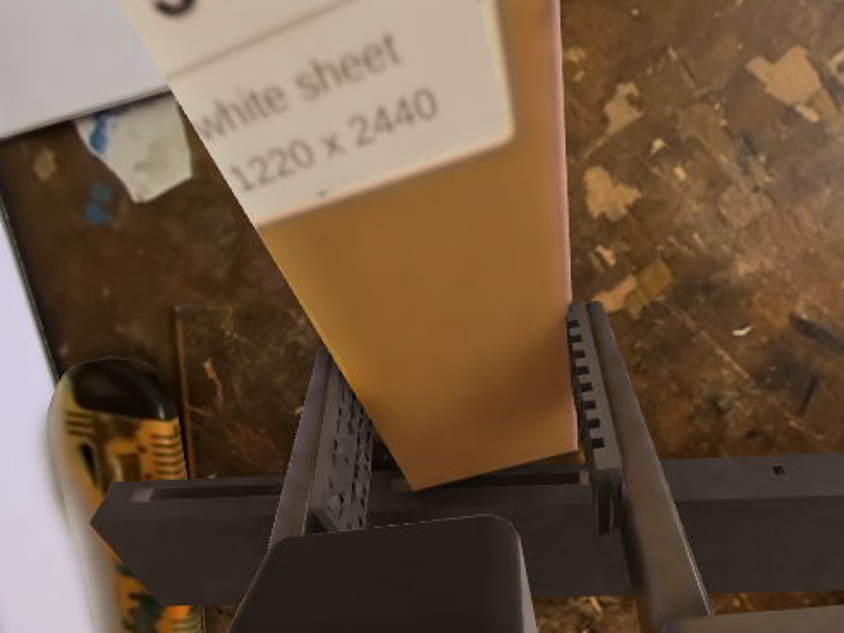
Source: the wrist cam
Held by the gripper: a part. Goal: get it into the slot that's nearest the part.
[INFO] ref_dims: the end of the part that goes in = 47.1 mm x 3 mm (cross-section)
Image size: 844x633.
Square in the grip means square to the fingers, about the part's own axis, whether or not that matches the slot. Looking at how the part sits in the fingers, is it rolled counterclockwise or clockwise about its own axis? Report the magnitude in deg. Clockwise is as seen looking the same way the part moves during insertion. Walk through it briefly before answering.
Across its leading end, its midline runs from (413, 487) to (576, 446)
Square in the fingers, that would run from (413, 477) to (579, 456)
So it's rolled about 8° counterclockwise
=> Counterclockwise, 8°
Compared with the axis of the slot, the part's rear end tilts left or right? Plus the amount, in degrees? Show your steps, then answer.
Leading end at (494, 467)
50 mm back along its center line: (460, 355)
If it were straight, that would be at (486, 317)
The difference has a component of 27.1 px left
At about 4.67 px/mm, that's 27.1 / 4.67 = 5.8 mm
Its rear end leans asin(5.8 / 50) = 7° that way, so its leading end points right
=> Left, 7°
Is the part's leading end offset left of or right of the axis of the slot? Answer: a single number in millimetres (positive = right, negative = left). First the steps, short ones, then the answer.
Leading end at (494, 467), slot at (495, 481)
Gap along the axis ≈ 6.0 mm
Pushed straight in, it lands at (495, 481)
Its miss has a component of 0.0 px right
Scale that way ≈ 3.5 px/mm
Offset = 0.0 / 3.5 = 0.0 mm
=> 0.0
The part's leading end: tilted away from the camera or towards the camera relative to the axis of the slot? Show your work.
Leading end at (494, 467)
50 mm back along its center line: (460, 355)
If it were straight, that would be at (486, 317)
The difference has a component of 30.2 px towards the camera
At about 2.75 px/mm, that's 30.2 / 2.75 = 11.0 mm
Its rear end leans asin(11.0 / 50) = 13° that way, so its leading end points away from the camera
=> Away
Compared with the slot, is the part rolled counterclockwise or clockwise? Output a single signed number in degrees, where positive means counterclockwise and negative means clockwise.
9
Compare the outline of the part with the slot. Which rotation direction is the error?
Counterclockwise
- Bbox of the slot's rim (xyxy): [410, 472, 581, 490]
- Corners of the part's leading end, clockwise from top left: (413, 482), (574, 442), (578, 451), (414, 492)
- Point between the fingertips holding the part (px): (465, 364)
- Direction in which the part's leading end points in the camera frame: [0.20, 0.55, 0.81]
